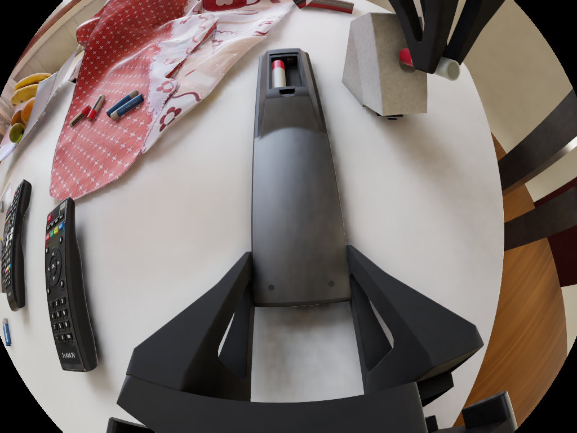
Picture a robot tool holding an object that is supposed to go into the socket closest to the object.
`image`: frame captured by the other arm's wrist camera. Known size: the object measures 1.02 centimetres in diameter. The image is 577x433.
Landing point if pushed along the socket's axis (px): (403, 55)
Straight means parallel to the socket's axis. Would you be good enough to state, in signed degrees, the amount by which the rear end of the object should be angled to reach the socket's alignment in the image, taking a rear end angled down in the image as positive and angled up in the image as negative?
-5°
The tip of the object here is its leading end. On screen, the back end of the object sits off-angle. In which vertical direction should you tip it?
Up
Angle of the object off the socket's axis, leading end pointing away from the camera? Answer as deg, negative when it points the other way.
-2
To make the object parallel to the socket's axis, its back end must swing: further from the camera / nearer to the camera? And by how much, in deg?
Nearer, 2 deg
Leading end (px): (404, 55)
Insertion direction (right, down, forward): [-0.03, -0.65, 0.76]
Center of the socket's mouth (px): (408, 62)
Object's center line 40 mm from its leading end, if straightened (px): (446, 60)
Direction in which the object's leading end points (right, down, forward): [-0.08, -0.71, 0.70]
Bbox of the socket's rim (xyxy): [398, 52, 417, 73]
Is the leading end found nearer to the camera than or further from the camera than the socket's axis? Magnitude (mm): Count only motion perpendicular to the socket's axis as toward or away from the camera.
Nearer, 3.2 mm
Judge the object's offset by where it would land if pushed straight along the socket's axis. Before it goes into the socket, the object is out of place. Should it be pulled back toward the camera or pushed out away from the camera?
Pushed out
